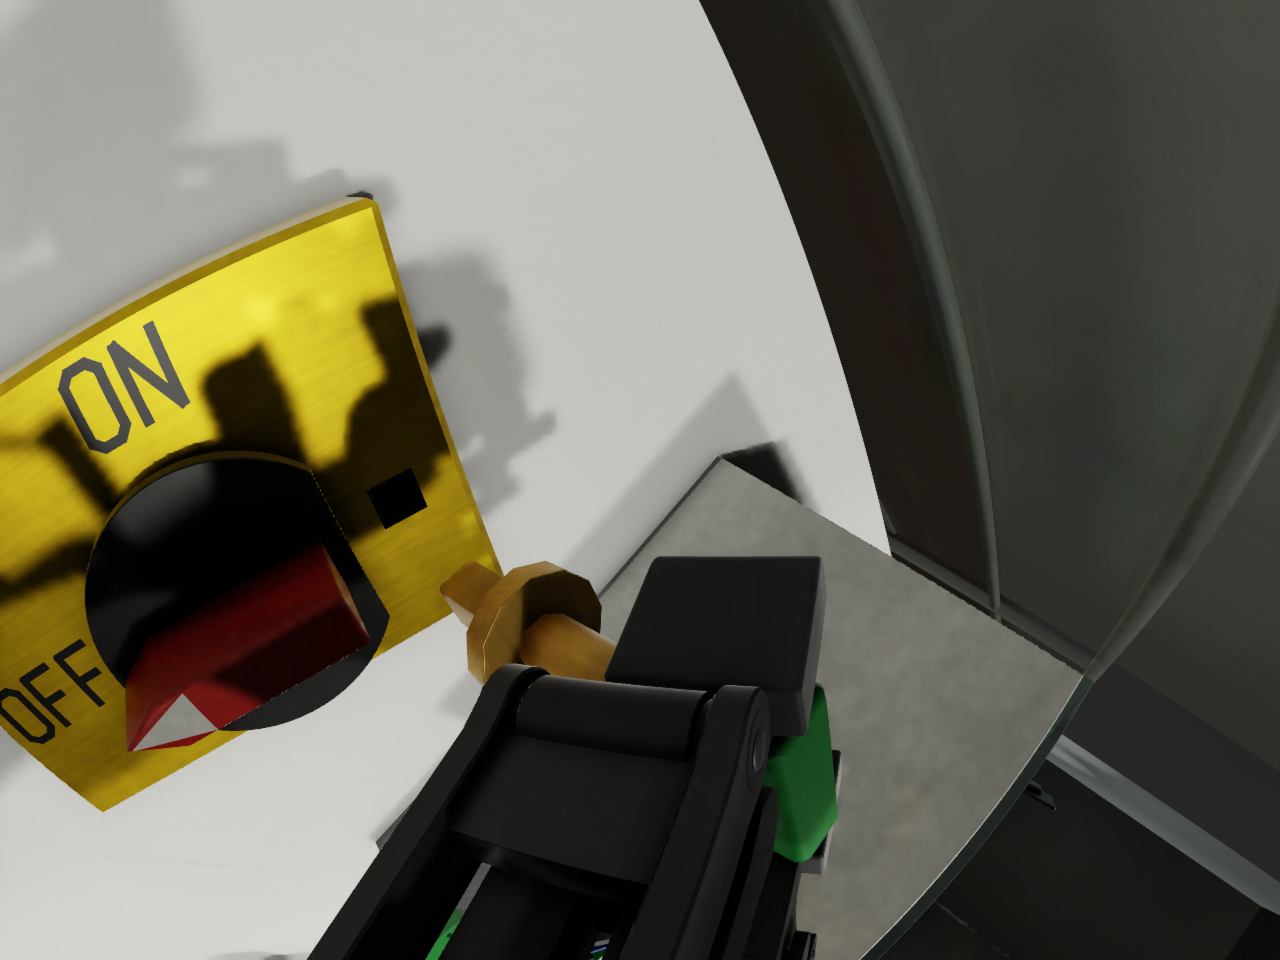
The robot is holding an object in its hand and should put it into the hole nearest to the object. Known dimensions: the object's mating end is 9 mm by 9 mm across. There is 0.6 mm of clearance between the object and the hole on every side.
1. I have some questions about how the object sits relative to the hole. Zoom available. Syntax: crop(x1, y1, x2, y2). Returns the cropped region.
crop(300, 440, 620, 760)
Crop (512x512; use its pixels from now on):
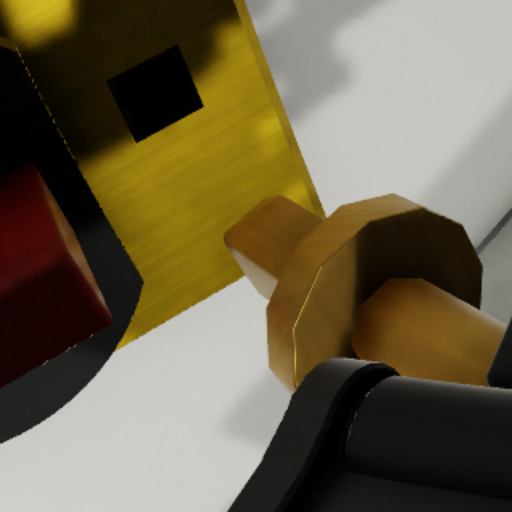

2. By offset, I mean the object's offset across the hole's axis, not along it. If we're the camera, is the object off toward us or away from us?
away from us

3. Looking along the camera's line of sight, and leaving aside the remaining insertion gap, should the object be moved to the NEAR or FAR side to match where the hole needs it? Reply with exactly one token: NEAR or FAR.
NEAR

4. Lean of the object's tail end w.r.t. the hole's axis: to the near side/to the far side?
Near side

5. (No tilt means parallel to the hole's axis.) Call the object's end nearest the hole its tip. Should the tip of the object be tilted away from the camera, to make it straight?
No

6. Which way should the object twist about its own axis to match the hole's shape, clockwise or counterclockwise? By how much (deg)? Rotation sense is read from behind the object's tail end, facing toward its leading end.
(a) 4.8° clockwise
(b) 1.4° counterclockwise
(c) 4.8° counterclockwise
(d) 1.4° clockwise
a

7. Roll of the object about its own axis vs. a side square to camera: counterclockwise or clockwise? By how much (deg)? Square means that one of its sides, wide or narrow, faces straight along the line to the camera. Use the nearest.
19.3° clockwise

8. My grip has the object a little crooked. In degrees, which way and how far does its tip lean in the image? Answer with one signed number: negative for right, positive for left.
12.2°
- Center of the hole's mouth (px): (156, 94)
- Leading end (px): (257, 235)
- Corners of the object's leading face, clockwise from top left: (216, 233), (266, 190), (295, 237), (248, 279)
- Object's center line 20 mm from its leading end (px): (353, 299)
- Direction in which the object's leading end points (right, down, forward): [-0.72, -0.20, 0.67]
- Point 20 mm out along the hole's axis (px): (201, 161)
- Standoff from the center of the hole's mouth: 36 mm
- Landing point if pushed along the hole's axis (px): (164, 102)
